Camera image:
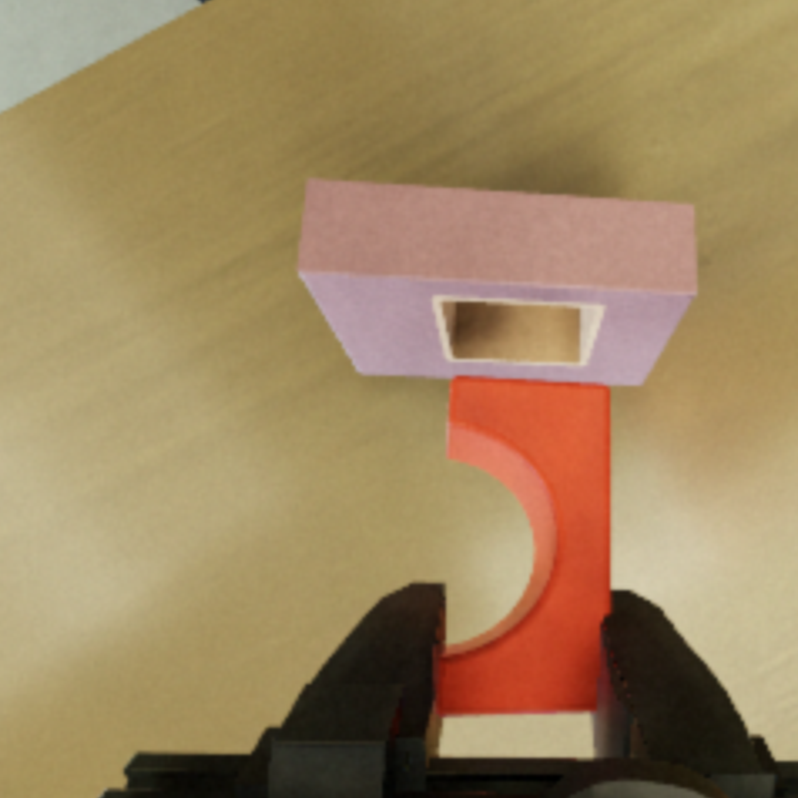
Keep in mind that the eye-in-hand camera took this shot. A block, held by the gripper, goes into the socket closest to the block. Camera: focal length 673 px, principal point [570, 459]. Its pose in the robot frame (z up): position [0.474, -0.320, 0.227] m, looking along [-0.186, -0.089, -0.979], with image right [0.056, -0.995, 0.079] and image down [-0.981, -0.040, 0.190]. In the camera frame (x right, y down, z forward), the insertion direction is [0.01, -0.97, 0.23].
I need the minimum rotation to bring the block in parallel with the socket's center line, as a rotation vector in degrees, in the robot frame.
[0, 1, -1]

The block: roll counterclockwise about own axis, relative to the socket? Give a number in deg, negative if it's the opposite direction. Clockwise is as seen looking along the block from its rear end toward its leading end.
-6

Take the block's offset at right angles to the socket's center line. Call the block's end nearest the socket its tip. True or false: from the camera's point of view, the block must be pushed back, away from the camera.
True

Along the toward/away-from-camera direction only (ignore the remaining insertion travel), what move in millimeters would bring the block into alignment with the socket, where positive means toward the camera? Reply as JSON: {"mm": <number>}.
{"mm": -21.2}

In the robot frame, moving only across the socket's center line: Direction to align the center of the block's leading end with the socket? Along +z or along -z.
-z

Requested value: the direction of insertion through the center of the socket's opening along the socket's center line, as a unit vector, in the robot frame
[0.91, 0.01, -0.41]

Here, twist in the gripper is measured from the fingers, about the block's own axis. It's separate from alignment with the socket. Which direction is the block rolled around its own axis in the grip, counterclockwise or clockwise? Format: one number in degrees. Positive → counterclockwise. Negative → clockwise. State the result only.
-7

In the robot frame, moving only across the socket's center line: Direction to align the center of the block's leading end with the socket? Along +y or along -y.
+y

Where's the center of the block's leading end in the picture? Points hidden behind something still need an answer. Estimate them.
[523, 401]

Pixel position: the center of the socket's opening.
[517, 335]

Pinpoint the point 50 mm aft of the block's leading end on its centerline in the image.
[520, 655]

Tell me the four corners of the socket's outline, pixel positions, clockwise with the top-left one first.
[440, 299], [597, 307], [580, 364], [452, 358]

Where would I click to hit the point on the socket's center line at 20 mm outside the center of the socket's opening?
[515, 414]

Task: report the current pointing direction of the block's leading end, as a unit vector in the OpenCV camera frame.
[0.00, -0.98, 0.21]

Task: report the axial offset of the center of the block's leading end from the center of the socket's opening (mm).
23.6 mm

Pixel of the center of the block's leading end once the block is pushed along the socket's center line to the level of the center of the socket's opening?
[526, 295]

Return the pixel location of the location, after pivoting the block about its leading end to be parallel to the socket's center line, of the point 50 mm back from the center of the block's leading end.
[515, 655]
